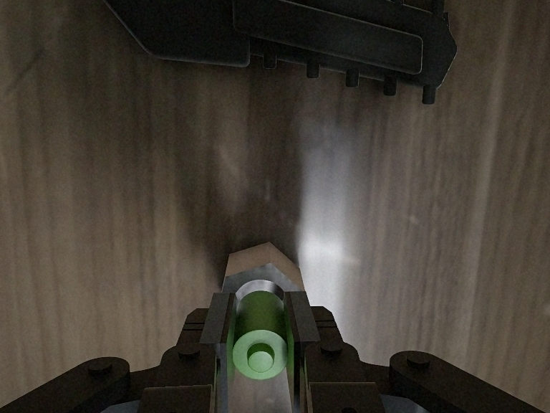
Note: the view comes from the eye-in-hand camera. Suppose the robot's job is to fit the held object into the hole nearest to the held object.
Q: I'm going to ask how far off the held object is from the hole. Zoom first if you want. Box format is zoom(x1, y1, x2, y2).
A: zoom(190, 240, 330, 380)
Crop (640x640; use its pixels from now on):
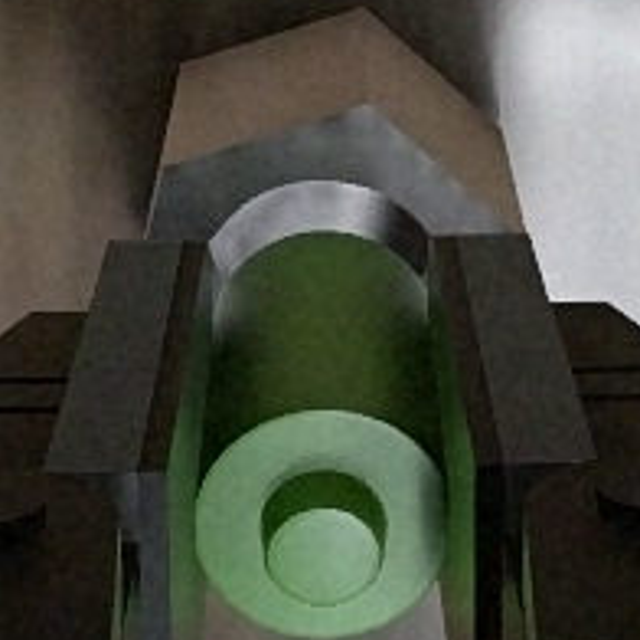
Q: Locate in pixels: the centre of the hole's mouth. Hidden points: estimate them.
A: (321, 302)
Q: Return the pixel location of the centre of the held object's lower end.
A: (323, 330)
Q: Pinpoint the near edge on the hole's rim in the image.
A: (322, 180)
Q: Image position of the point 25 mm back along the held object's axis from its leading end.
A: (323, 530)
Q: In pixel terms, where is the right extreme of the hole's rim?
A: (450, 302)
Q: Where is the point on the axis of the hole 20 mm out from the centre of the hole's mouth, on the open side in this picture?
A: (321, 426)
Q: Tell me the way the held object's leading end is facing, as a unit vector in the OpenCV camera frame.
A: [-0.03, -0.29, 0.96]
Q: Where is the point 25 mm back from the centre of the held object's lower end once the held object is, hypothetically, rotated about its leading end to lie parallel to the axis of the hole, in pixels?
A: (323, 499)
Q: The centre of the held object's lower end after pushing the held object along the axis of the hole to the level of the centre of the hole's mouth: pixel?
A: (323, 308)
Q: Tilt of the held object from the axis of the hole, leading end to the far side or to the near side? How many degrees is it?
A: Near side, 5°
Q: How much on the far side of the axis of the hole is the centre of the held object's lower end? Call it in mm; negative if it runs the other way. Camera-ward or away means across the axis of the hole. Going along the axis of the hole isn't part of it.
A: +0.4
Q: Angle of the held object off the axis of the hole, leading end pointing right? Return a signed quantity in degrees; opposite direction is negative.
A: 0
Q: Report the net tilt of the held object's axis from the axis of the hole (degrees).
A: 5°
